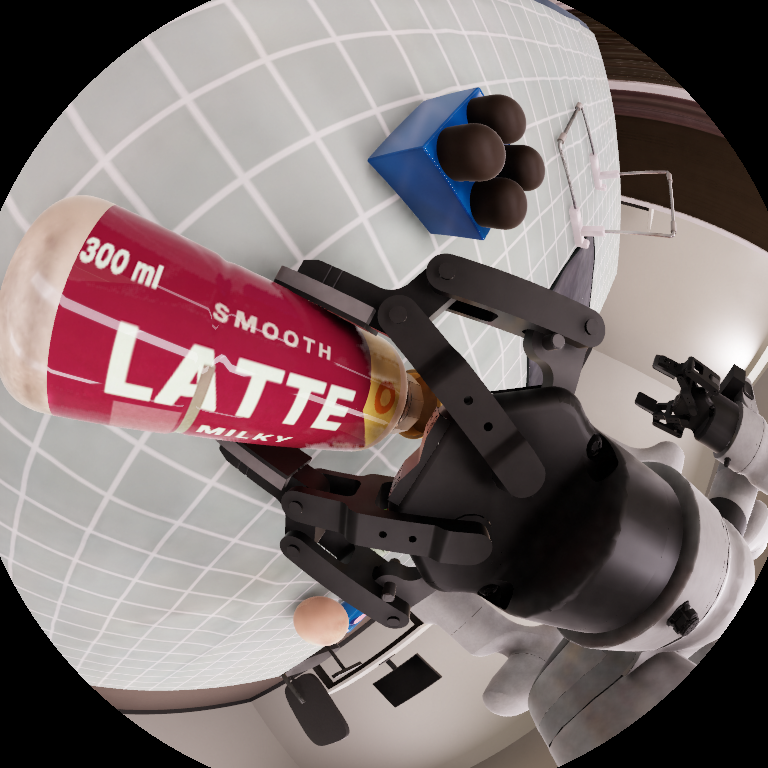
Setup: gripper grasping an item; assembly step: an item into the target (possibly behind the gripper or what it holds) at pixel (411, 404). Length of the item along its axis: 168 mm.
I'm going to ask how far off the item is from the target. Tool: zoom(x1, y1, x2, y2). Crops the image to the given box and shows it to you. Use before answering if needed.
zoom(100, 220, 460, 580)
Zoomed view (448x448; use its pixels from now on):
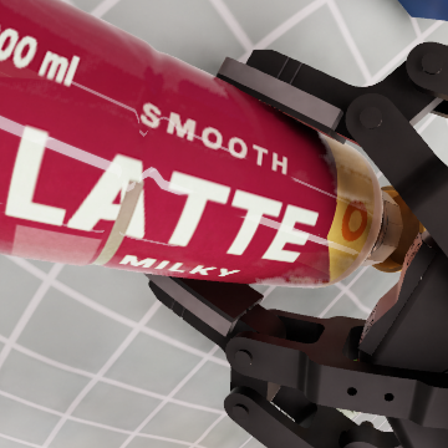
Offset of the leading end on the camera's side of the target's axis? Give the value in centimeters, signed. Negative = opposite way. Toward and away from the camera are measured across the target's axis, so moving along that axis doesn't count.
-0.30
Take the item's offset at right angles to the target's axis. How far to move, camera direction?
3.0 mm toward the camera.
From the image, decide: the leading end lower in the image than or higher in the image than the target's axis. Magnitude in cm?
Higher, 0.08 cm
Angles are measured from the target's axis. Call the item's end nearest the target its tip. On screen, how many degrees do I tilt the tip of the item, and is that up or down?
7.9°, up
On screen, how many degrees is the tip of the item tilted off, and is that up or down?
7.9°, down
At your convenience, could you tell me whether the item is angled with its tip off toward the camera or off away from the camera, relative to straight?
Away
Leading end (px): (368, 227)
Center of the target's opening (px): (387, 229)
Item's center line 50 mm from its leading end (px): (291, 205)
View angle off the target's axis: 40.1°
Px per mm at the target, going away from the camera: 1.6
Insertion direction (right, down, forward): [0.71, 0.06, 0.70]
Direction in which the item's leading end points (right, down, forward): [0.56, 0.20, 0.80]
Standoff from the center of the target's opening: 1.00 cm
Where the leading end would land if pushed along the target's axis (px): (382, 227)
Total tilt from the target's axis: 13.2°
